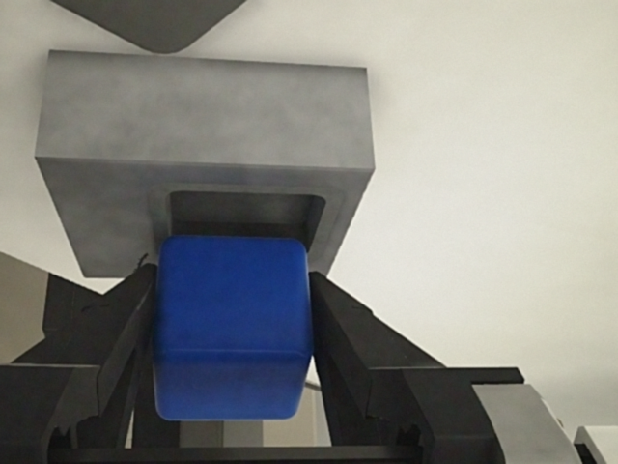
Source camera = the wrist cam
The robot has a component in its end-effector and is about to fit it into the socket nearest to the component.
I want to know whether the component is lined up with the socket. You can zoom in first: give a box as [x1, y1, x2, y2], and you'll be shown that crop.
[50, 120, 370, 440]
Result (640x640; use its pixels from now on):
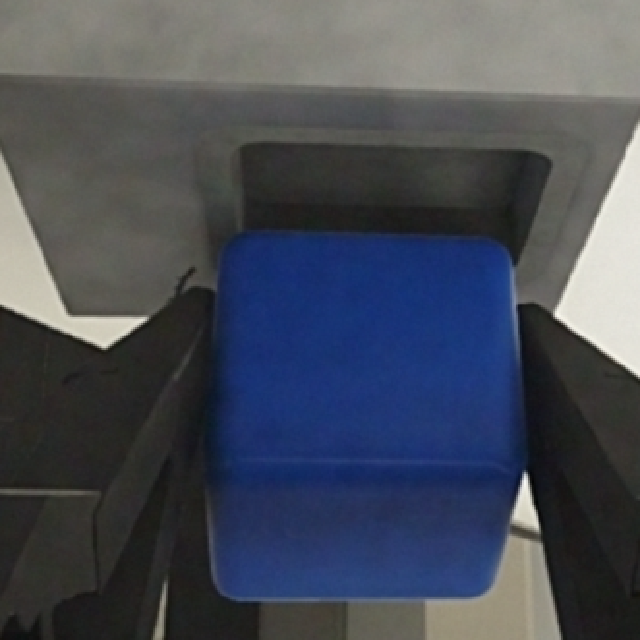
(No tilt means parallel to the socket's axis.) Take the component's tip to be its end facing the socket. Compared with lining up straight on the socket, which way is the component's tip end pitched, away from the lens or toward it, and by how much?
Away from the lens, 15°
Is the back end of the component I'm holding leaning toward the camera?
Yes.
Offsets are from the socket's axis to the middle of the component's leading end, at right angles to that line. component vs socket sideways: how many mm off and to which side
3 mm, left
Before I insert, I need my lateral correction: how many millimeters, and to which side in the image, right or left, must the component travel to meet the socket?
3 mm, right
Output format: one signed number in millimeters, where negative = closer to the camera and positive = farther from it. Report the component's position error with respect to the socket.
20
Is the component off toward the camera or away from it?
away
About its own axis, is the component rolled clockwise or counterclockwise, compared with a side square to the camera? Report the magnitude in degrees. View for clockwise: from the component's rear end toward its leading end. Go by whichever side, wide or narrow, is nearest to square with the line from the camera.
clockwise, 3 degrees
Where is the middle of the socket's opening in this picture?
[386, 214]
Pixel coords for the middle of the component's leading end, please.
[362, 306]
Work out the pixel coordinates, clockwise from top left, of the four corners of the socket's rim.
[228, 140], [557, 150], [514, 274], [240, 269]
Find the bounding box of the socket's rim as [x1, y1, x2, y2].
[228, 140, 557, 274]
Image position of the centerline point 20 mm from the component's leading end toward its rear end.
[362, 420]
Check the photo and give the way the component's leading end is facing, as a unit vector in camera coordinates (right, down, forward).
[-0.07, -0.78, 0.63]
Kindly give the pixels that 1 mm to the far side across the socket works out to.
3.0
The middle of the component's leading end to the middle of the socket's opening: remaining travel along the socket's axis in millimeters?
6 mm
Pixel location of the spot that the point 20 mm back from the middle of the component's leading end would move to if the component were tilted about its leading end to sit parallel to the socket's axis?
[361, 435]
